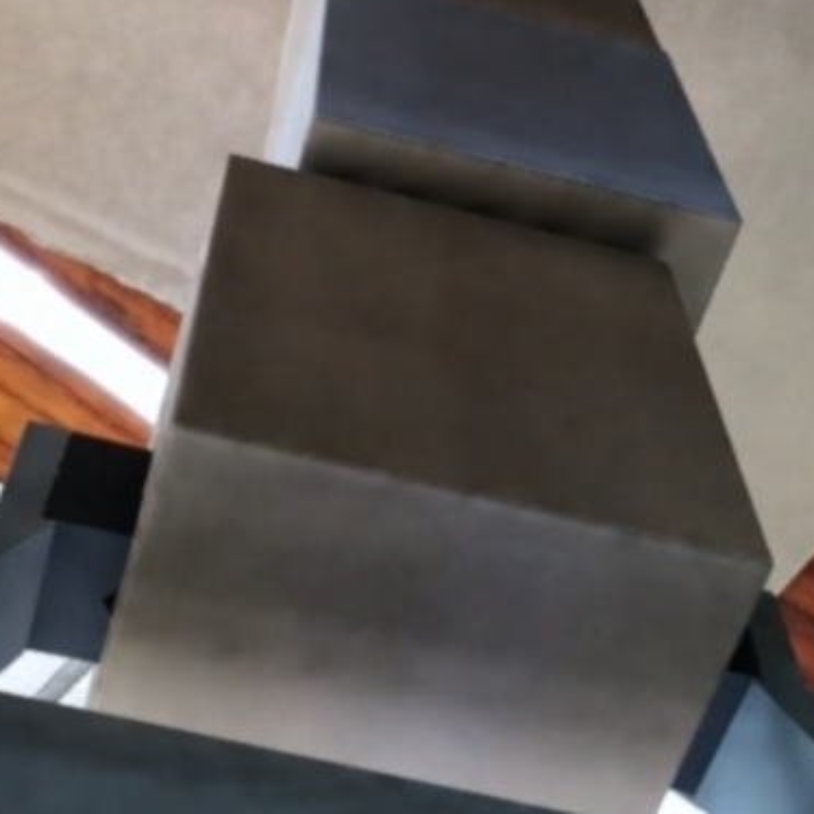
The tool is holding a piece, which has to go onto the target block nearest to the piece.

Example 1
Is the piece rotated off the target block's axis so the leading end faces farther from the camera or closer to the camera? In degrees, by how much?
Farther, 1 degree
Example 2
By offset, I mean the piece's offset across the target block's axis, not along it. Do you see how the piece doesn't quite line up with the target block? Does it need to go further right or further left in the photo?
It needs to go further right.
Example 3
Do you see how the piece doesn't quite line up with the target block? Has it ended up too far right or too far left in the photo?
It's ended up too far left.
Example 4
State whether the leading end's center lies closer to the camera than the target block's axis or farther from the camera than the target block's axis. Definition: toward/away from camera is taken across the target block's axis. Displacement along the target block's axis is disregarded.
Farther
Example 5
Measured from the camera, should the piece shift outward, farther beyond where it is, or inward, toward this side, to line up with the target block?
Inward
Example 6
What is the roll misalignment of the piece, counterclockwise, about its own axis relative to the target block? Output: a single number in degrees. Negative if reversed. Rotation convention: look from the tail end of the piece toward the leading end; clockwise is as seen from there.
-1
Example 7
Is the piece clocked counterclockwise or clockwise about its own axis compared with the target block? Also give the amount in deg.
Clockwise, 1 degree
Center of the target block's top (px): (463, 362)
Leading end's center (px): (387, 399)
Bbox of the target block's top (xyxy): [203, 113, 747, 579]
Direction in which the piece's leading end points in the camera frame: [0.00, -0.38, 0.93]
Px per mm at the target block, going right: 7.4
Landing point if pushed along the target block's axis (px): (387, 385)
